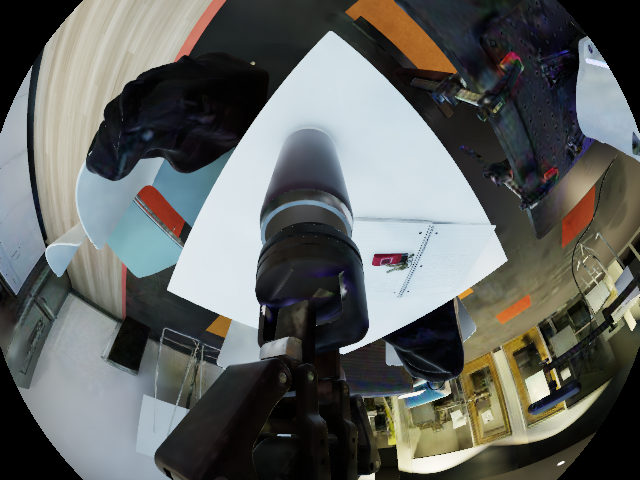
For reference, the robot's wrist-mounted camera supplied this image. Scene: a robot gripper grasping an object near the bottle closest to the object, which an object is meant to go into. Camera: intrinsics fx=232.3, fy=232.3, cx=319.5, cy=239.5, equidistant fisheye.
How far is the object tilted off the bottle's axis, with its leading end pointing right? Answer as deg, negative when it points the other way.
0
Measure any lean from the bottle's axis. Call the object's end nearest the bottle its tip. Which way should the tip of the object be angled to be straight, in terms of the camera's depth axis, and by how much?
Toward the camera, 3°
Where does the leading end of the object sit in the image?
(310, 259)
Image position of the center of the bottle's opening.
(306, 239)
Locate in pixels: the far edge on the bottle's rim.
(306, 267)
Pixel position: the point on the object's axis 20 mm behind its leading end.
(310, 278)
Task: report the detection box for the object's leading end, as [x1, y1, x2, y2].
[265, 221, 354, 287]
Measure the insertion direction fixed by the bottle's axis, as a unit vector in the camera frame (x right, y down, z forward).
[-0.03, -0.67, 0.75]
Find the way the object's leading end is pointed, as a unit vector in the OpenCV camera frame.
[-0.03, -0.62, 0.78]
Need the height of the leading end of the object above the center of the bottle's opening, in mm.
22.6
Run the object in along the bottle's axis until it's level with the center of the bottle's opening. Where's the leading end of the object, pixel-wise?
(310, 239)
